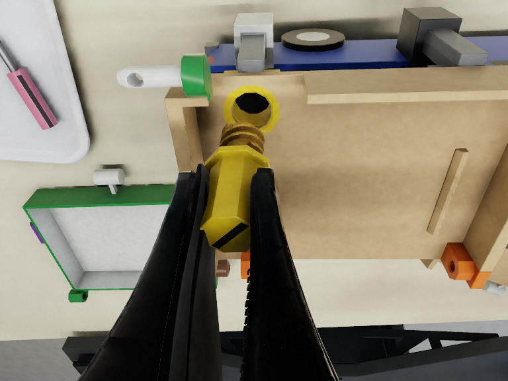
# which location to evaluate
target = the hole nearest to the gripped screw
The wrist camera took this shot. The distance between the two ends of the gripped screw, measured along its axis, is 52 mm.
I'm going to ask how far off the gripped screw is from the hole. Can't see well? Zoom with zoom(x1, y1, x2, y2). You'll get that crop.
zoom(100, 0, 360, 260)
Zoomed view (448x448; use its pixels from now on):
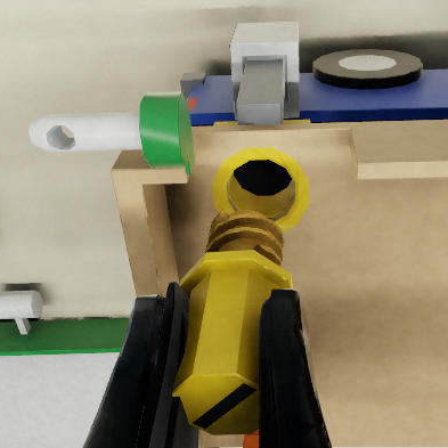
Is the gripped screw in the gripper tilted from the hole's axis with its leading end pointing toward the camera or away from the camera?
toward
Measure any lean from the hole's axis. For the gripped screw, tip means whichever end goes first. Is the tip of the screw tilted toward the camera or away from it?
toward
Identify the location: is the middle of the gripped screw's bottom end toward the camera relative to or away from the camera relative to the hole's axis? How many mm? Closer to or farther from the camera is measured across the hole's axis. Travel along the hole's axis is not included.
toward, 2.2 mm
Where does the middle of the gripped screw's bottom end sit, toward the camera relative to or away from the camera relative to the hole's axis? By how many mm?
toward, 2.2 mm
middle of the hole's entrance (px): [261, 194]
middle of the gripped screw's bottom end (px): [247, 232]
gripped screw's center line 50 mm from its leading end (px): [224, 397]
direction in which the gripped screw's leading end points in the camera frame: [0.06, -0.73, 0.68]
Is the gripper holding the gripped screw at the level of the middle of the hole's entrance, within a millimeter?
no
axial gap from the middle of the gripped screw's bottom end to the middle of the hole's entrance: 26.5 mm
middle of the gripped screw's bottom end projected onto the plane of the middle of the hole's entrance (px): [253, 186]
